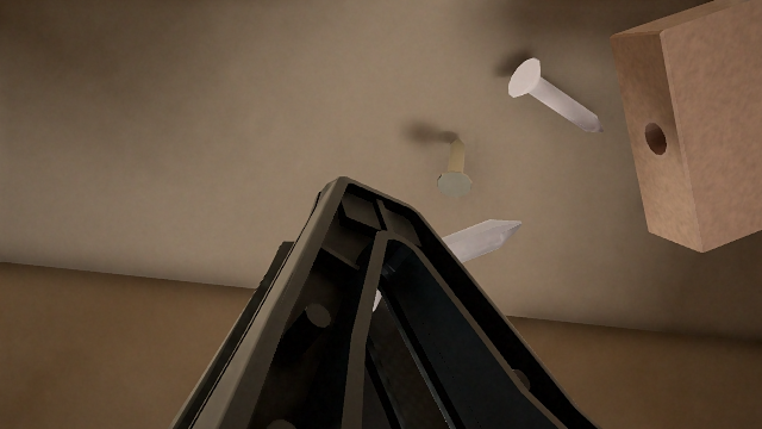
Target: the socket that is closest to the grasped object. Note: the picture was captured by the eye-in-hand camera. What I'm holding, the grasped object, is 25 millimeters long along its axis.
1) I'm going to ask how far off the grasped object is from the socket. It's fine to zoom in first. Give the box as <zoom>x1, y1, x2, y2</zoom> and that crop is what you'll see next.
<zoom>390, 10, 720, 340</zoom>
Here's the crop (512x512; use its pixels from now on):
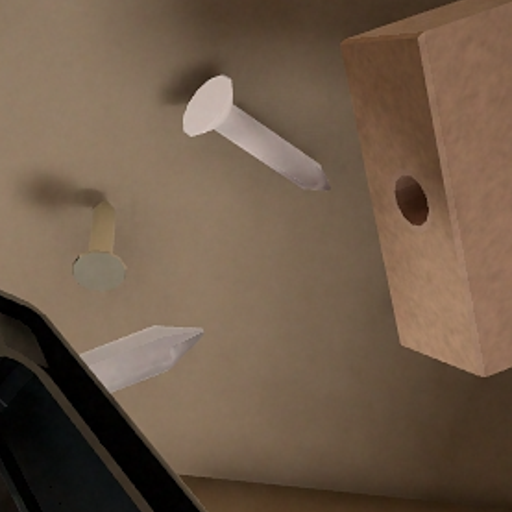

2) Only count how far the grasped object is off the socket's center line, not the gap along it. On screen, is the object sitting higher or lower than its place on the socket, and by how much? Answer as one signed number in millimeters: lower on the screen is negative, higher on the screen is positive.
-4.8 mm

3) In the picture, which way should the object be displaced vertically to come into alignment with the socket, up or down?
Up

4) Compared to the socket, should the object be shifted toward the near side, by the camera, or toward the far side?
Toward the near side, 2.5 mm.

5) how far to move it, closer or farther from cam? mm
closer, 2.5 mm
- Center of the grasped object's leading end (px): (202, 331)
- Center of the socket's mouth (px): (411, 200)
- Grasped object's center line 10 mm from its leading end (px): (105, 369)
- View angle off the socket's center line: 59°
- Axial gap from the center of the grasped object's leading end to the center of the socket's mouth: 22.7 mm
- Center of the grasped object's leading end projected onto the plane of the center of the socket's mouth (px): (416, 252)
